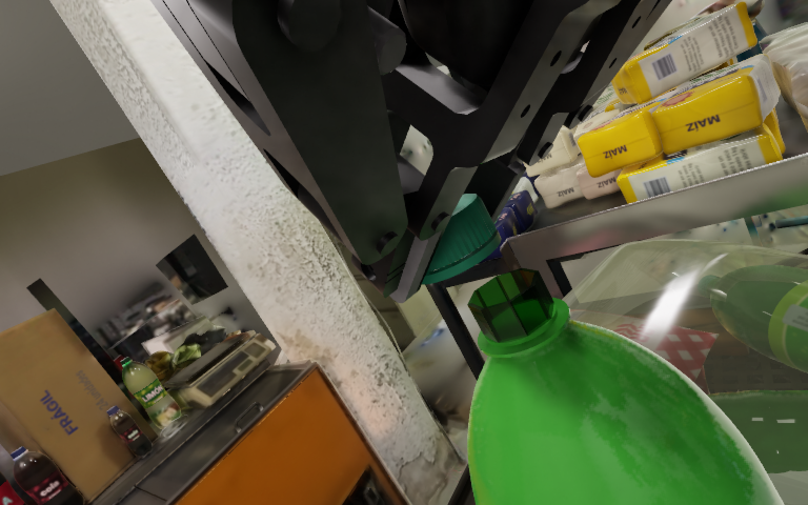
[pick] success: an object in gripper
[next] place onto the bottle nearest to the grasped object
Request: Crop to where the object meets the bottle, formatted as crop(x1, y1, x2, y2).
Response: crop(390, 210, 580, 400)
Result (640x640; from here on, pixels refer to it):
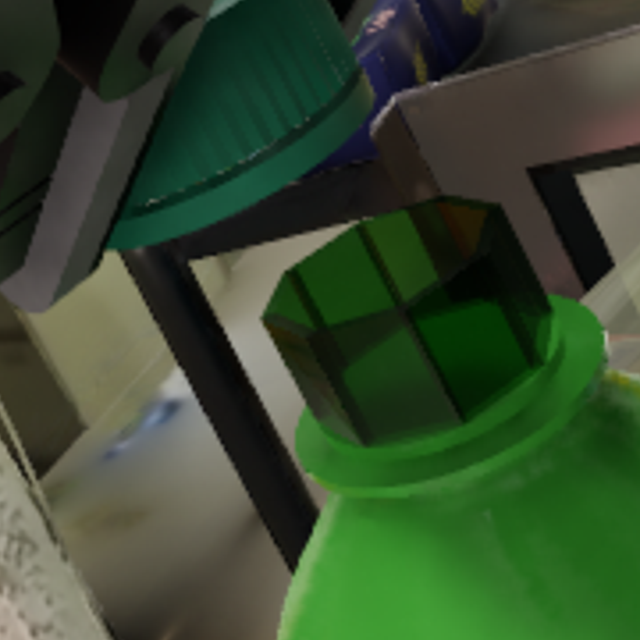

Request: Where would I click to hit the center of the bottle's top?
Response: (378, 261)

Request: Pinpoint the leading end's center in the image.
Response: (222, 161)

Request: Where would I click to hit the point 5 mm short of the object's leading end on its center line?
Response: (199, 117)

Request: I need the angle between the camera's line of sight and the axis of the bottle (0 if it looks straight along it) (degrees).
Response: 68°

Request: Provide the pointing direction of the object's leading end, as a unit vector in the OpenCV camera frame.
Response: [0.47, 0.85, 0.21]

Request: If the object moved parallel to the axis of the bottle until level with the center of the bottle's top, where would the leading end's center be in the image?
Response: (302, 311)

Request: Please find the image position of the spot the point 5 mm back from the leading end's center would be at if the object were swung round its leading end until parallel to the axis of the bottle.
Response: (198, 117)

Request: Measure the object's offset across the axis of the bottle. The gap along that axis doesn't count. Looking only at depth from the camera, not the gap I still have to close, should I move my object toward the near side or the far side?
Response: Toward the far side.

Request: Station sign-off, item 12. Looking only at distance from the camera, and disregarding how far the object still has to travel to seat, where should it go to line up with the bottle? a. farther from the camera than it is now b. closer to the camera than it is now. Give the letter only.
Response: a

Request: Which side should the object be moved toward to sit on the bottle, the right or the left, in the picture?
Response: right
